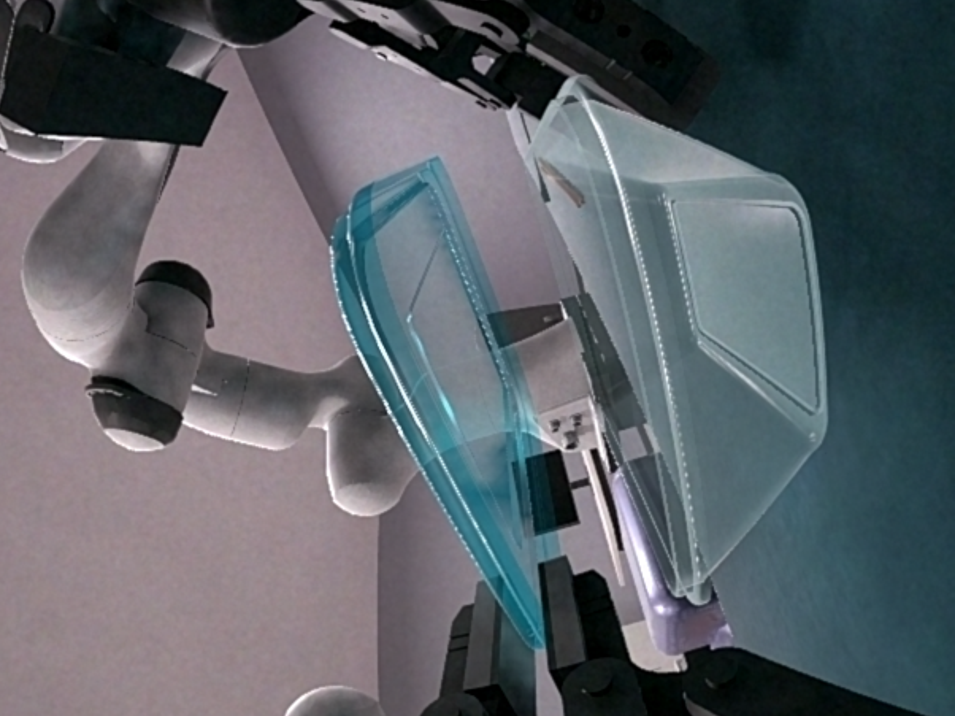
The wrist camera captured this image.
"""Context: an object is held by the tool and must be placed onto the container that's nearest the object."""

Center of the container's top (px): [585, 321]
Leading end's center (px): [496, 361]
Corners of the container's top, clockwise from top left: [561, 74], [686, 630], [590, 400], [521, 159]
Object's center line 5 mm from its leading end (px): [479, 367]
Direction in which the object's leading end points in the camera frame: [0.95, -0.31, -0.10]
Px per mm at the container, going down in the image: 3.4
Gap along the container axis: 28.0 mm
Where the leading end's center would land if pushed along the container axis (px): [590, 334]
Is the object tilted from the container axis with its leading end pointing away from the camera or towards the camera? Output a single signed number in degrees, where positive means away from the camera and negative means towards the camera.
-2
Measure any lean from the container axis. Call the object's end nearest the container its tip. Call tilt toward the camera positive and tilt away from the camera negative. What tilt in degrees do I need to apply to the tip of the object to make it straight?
-2°
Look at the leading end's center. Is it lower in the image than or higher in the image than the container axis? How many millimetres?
3.9 mm lower
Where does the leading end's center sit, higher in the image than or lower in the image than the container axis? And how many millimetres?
3.9 mm lower
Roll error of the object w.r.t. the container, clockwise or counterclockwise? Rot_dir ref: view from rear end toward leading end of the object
Clockwise
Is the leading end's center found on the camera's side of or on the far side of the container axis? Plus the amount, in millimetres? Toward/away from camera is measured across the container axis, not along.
Hard to tell from this view: somewhere between 11.0 mm to the camera's side and 10.0 mm to the far side. I'd look again from closer, or from another side.
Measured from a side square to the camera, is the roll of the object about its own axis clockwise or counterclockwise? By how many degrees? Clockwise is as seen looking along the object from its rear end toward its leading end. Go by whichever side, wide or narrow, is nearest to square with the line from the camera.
24 degrees clockwise
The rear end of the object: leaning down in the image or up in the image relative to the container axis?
Down
